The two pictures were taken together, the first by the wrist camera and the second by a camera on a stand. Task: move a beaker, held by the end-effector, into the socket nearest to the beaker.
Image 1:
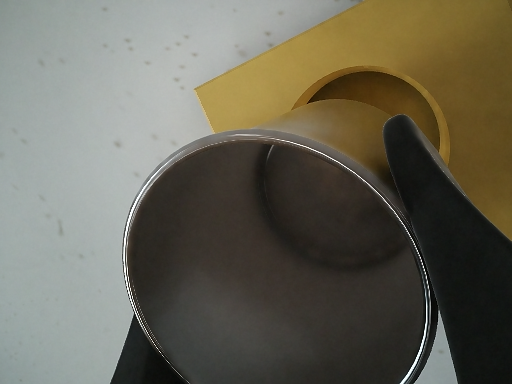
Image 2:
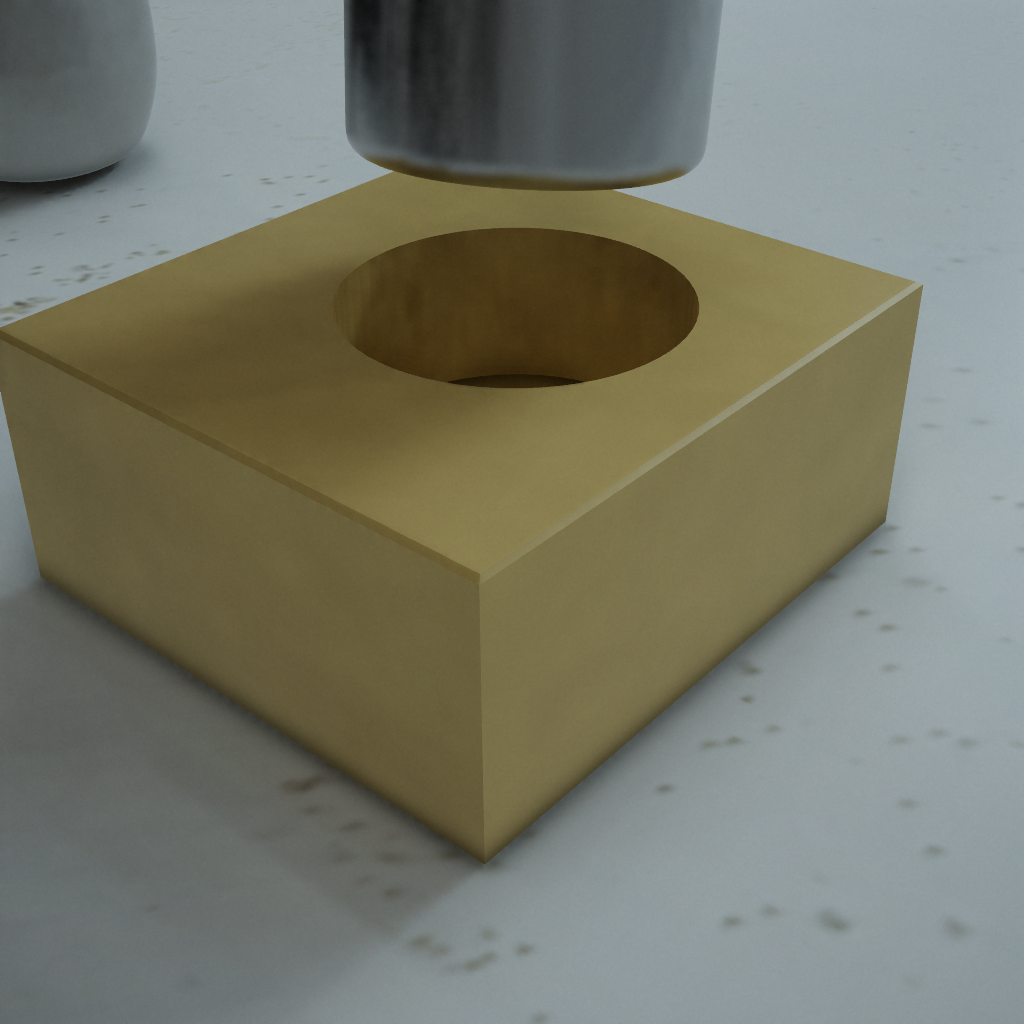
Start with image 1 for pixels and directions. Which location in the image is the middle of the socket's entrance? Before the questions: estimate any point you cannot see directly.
(361, 150)

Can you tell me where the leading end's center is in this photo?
(338, 186)

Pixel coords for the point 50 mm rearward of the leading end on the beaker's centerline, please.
(300, 240)

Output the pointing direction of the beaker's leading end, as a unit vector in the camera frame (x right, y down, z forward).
[0.35, -0.29, 0.89]

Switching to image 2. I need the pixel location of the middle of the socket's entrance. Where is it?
(515, 299)

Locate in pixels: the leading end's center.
(525, 157)

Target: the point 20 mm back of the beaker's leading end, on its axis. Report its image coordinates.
(531, 38)

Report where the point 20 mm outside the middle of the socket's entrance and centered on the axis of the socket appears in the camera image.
(515, 191)

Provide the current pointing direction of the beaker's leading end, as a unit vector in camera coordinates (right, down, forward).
[-0.05, 0.92, 0.40]

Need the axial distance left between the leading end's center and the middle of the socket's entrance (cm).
2.1 cm

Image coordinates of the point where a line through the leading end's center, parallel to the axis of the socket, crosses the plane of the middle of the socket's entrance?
(524, 269)

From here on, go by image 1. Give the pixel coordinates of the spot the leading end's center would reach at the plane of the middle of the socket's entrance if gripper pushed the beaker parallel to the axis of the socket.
(342, 178)

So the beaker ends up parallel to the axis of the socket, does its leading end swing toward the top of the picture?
no

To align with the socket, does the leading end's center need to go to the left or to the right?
right

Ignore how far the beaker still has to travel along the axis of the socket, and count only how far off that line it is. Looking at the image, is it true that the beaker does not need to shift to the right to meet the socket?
No

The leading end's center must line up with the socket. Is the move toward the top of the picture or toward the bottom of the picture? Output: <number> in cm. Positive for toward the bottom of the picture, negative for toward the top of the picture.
-1.1

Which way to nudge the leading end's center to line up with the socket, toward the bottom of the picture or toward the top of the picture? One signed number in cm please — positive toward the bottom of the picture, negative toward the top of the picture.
-1.1

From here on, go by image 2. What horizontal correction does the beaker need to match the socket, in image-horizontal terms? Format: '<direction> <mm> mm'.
left 2 mm

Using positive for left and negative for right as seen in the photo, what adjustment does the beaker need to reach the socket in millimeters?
+2 mm
